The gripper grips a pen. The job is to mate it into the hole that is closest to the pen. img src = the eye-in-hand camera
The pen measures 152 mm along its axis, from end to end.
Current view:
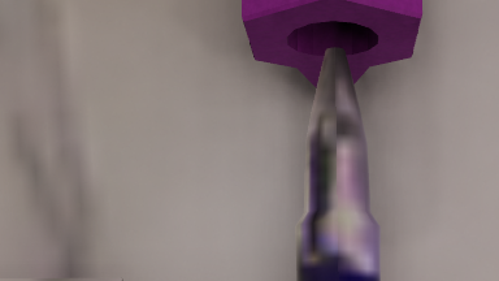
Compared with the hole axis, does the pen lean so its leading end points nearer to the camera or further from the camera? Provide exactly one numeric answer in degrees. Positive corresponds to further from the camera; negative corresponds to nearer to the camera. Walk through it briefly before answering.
Leading end at (335, 50)
30 mm back along its center line: (339, 253)
If it were straight, that would be at (337, 253)
The difference has a component of 0.6 px further from the camera
At about 0.87 px/mm, that's 0.6 / 0.87 = 0.7 mm
Its rear end leans asin(0.7 / 30) = 1° that way, so its leading end points nearer to the camera
Answer: -1
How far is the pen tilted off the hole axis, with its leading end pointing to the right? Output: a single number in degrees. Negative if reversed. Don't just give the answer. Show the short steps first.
Leading end at (335, 50)
30 mm back along its center line: (339, 253)
If it were straight, that would be at (337, 253)
The difference has a component of 1.8 px to the right
At about 6.98 px/mm, that's 1.8 / 6.98 = 0.3 mm
Its rear end leans asin(0.3 / 30) = 1° that way, so its leading end points to the left
Answer: -1
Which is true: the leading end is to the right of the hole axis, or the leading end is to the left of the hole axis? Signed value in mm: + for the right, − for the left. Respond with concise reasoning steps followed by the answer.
Leading end at (335, 50), hole at (332, 40)
Gap along the axis ≈ 0.7 mm
Pushed straight in, it lands at (334, 45)
Its miss has a component of 2.3 px to the right
Scale that way ≈ 6.85 px/mm
Offset = 2.3 / 6.85 = 0.3 mm
Answer: 0.3
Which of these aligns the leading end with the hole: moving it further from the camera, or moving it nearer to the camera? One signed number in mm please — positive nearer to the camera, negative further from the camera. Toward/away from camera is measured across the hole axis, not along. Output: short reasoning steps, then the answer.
Leading end at (335, 50), hole at (332, 40)
Gap along the axis ≈ 0.7 mm
Pushed straight in, it lands at (334, 45)
Its miss has a component of 4.8 px further from the camera
Scale that way ≈ 2.74 px/mm
Offset = 4.8 / 2.74 = 1.8 mm
Answer: 1.8
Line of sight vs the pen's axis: 69 degrees
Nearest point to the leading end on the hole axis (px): (332, 45)
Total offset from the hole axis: 1.8 mm
